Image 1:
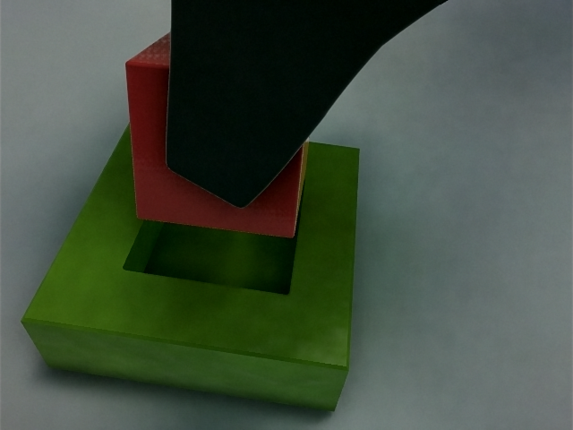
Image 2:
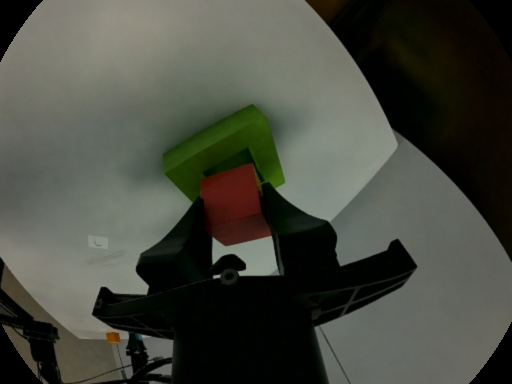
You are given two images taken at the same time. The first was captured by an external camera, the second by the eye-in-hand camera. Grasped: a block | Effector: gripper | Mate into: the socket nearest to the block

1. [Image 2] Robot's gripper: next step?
Swing the block's back end 16° right and 3° towards the camera, pivoting on its leading end. Move the block 2.9 mm right and 1.9 mm away from the camera. Then slide it straight in.
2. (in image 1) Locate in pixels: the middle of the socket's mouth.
(222, 220)
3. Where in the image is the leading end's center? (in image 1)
(230, 191)
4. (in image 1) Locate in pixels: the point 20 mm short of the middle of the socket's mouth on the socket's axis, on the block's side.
(220, 170)
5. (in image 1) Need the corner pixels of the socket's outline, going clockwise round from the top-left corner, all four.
(169, 159), (306, 178), (289, 295), (121, 270)
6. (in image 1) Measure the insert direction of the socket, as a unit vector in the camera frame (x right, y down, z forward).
[-0.07, 0.67, 0.74]
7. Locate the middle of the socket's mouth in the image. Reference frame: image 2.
(234, 177)
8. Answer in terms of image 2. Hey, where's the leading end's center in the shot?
(235, 186)
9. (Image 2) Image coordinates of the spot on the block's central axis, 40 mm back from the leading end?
(240, 232)
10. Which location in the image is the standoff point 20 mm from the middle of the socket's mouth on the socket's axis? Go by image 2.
(243, 194)
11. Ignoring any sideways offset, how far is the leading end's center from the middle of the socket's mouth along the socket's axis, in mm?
9.7 mm
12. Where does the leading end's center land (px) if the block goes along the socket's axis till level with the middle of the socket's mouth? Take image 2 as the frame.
(231, 178)
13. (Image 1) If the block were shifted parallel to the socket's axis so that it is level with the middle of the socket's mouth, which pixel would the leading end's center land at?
(231, 214)
